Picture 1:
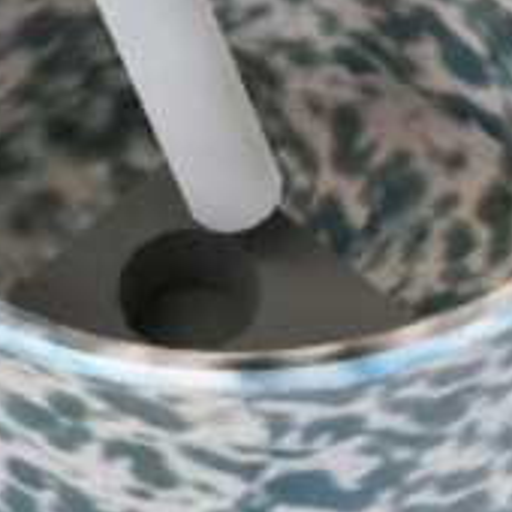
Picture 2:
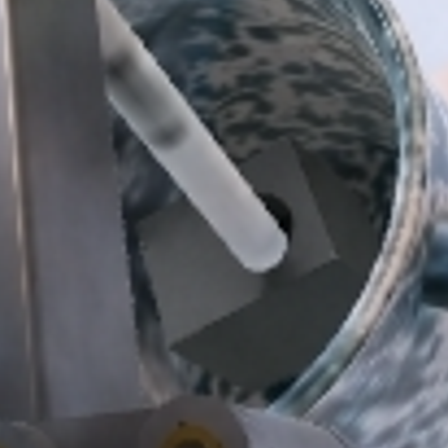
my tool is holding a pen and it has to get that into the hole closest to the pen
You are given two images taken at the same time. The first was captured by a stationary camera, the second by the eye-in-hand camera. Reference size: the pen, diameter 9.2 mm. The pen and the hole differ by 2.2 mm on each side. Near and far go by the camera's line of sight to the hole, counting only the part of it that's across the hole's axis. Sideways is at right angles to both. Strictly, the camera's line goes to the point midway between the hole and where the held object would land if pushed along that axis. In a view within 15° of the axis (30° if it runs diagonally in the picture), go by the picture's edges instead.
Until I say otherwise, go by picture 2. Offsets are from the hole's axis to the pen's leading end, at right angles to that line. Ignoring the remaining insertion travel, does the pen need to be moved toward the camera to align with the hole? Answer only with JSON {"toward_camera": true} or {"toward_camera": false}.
{"toward_camera": false}
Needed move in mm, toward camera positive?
-7.7 mm
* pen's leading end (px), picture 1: x=238, y=199
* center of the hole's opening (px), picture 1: x=189, y=290
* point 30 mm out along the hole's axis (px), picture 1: x=181, y=119
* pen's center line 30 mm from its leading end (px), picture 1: x=167, y=36
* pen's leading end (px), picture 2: x=267, y=253
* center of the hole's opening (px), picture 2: x=260, y=228
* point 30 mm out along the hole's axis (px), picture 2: x=178, y=167
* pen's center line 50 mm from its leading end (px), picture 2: x=137, y=86
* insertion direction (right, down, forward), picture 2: [0.56, 0.49, 0.67]
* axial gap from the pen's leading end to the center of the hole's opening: 5.1 mm
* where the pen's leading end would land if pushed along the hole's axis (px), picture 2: x=280, y=262
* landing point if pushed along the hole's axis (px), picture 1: x=239, y=227
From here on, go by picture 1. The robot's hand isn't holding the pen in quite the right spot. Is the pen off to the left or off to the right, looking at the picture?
It's off to the right.
